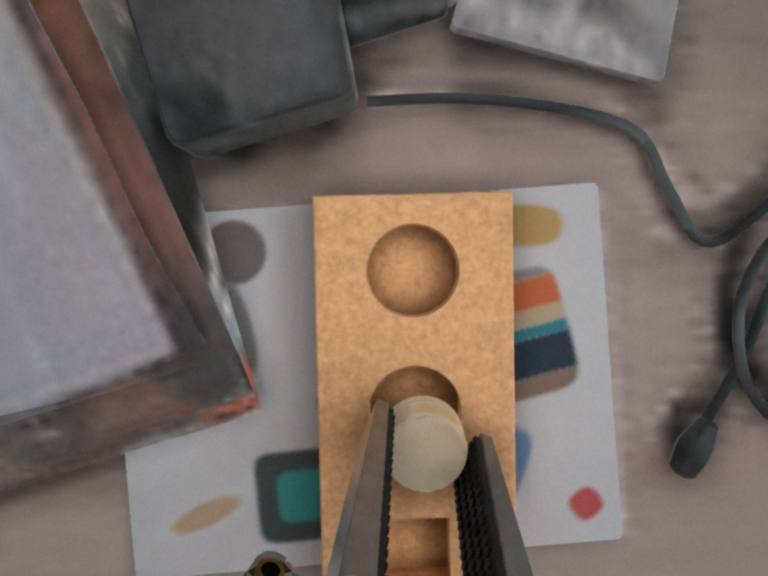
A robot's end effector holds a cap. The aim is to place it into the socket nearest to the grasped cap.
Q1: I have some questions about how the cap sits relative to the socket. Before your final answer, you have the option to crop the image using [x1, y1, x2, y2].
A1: [360, 320, 580, 540]
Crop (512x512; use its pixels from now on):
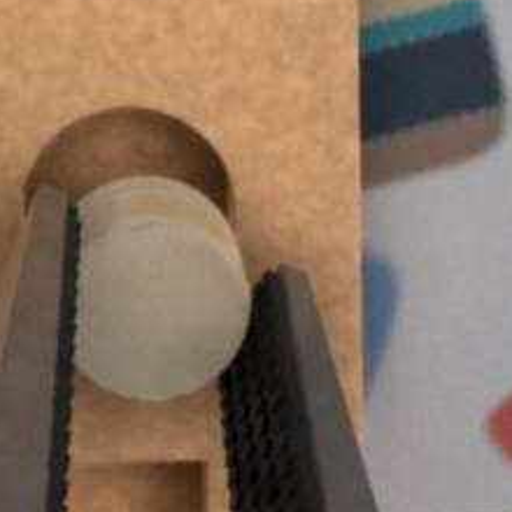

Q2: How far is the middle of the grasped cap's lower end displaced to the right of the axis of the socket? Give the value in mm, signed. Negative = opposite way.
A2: 1.1

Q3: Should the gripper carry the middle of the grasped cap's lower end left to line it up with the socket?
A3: yes
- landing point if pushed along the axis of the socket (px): [142, 257]
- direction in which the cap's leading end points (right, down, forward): [-0.03, -0.17, 0.99]
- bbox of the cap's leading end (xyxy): [49, 174, 237, 351]
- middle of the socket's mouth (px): [128, 213]
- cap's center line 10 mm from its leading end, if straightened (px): [147, 283]

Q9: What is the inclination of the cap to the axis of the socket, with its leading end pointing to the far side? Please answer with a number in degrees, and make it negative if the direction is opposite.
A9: -8

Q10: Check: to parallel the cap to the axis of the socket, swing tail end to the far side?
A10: no
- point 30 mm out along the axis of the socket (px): [137, 269]

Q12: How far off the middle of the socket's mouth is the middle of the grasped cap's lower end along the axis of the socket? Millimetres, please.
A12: Can't tell exactly when looking along the axis: about 0 to 19 mm. A look from the side would help.

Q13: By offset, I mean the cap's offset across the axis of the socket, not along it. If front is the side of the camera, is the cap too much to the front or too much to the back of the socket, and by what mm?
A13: Too much to the back, 7.5 mm.

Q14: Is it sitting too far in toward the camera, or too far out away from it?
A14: Too far out away from it
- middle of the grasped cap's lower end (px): [143, 264]
